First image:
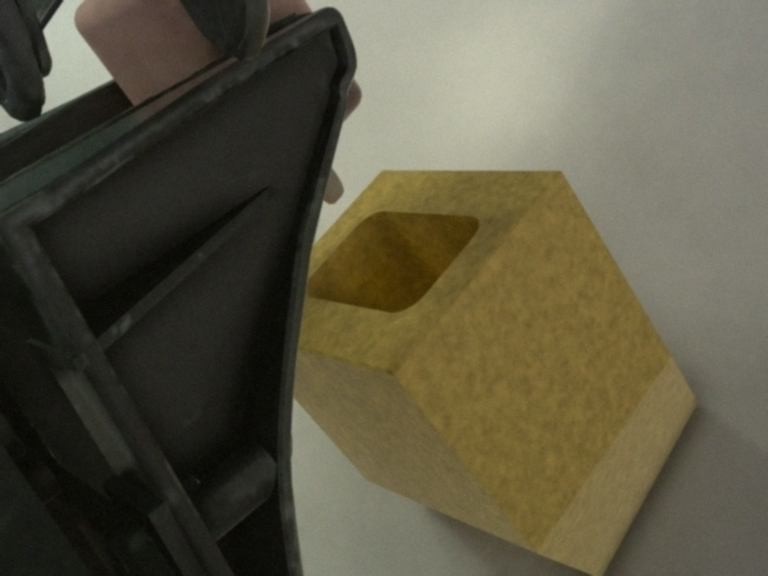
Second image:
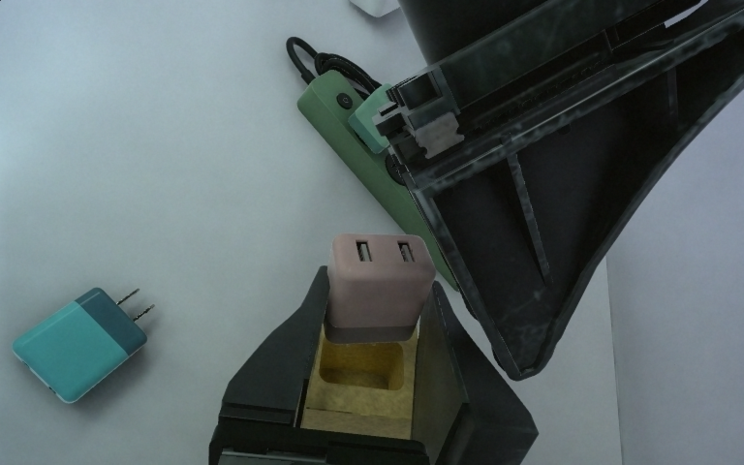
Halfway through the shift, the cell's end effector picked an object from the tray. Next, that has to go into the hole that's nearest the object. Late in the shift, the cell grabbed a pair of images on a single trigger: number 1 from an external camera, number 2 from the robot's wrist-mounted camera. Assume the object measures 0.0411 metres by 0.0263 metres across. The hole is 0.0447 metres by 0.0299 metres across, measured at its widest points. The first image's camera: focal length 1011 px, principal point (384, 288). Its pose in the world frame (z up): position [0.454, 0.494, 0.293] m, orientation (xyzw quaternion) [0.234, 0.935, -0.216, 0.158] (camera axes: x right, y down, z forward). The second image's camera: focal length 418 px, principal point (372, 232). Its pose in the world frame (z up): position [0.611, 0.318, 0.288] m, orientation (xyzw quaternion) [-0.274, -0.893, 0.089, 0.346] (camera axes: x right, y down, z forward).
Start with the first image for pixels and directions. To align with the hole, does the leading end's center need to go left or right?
right
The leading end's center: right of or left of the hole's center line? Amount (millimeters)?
left, 4.8 mm
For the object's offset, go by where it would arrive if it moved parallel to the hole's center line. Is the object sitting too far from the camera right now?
Yes
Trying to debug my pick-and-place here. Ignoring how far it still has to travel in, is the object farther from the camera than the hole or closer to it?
Farther
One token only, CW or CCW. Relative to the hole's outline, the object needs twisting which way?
CW
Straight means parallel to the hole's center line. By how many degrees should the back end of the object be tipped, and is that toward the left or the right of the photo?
2°, toward the left.
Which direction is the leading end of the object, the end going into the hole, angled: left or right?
left
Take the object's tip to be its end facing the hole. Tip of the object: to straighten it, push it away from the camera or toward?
Away
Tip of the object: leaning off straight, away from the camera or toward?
Toward
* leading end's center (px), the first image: (318, 202)
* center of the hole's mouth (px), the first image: (387, 257)
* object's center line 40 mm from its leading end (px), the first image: (214, 51)
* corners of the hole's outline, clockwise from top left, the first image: (370, 210), (489, 217), (407, 315), (294, 294)
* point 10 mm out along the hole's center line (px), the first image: (363, 226)
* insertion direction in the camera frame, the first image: [0.53, 0.70, 0.47]
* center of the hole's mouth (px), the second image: (362, 360)
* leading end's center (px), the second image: (360, 343)
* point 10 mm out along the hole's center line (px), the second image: (366, 350)
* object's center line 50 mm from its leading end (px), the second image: (380, 270)
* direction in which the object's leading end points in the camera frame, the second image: [-0.19, 0.77, 0.61]
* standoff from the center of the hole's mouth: 19.8 mm
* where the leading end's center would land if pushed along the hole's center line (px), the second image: (353, 364)
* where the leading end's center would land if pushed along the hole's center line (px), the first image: (366, 265)
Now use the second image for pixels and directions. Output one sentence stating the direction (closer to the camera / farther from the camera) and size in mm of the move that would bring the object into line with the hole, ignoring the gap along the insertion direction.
Move it 4.0 mm farther from the camera.
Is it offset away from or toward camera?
Toward
